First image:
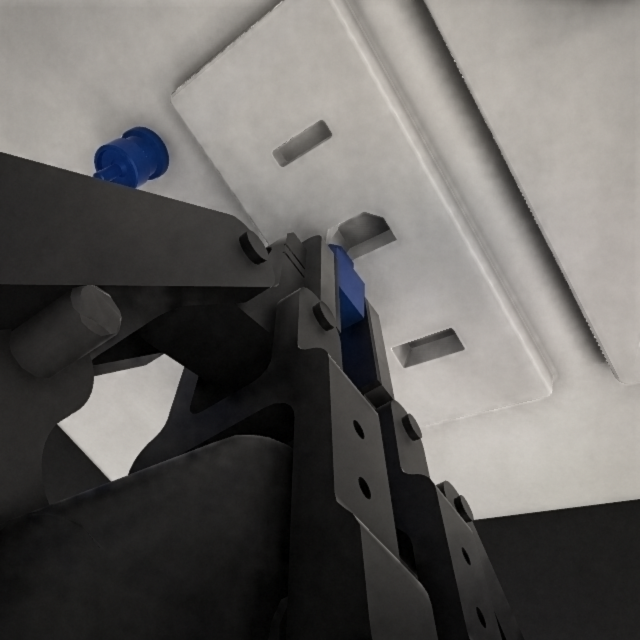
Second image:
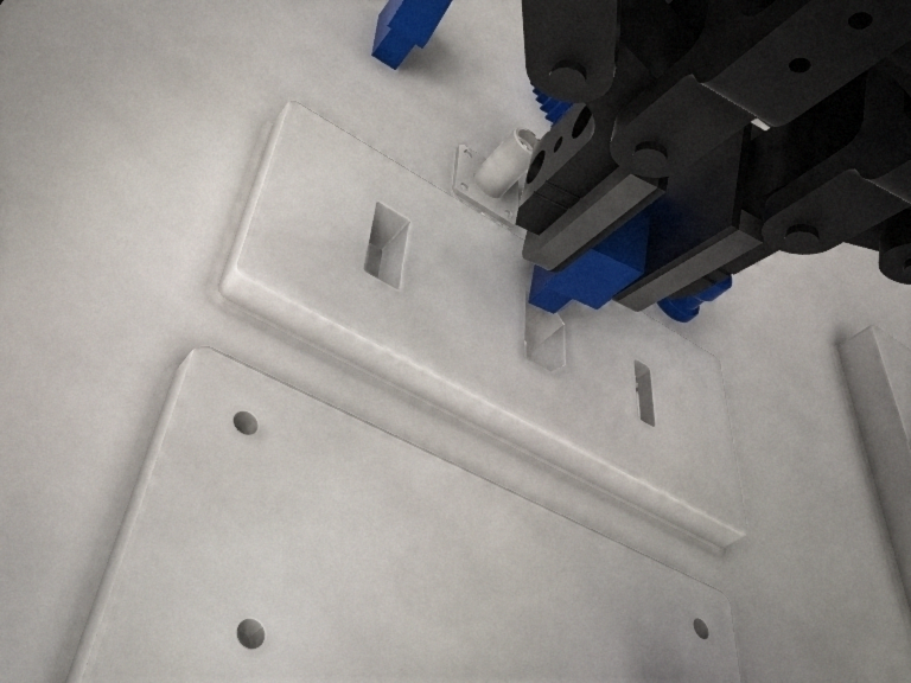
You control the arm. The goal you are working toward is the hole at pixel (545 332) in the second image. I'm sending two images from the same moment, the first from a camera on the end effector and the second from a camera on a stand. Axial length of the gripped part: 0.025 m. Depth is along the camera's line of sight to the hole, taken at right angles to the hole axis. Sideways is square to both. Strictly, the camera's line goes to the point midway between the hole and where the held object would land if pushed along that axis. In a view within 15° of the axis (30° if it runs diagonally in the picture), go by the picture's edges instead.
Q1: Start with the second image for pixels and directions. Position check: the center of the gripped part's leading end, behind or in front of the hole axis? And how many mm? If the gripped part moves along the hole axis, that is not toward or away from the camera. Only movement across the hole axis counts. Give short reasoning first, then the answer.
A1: The second image: leading end at (550, 276), hole at (545, 332)
The first image: leading end at (319, 267), hole at (356, 237)
Let g be the gap along the axis, d the offset away from the second image's camera, and s the offset downward in the second image
s ≈ -7.9 mm
In the second image it looks 8.1 mm out along the axis: 0.83 g + 0.56 d + 0.01 s = 8.1
In the first image it looks -3.6 mm across the axis (right is positive): -0.86 d - 0.52 s = -3.6
Solving: g = 3.8 mm, d = 9.0 mm
Answer: Behind, 9.0 mm
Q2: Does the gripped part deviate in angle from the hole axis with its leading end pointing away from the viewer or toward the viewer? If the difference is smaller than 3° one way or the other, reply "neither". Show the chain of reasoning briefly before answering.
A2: If it were straight, the gripped part would be seen about 58° from end-on
It's seen about 43° from end-on
Its tail end leans 58 - 43 = 15° toward the viewer, so its leading end points away from the viewer
Answer: Away
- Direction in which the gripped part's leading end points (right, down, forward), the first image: [0.08, -0.55, 0.83]
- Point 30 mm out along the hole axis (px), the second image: (651, 243)
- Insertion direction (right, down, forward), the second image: [-0.58, 0.53, 0.62]
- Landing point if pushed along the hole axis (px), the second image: (538, 287)
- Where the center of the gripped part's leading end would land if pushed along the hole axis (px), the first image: (324, 260)
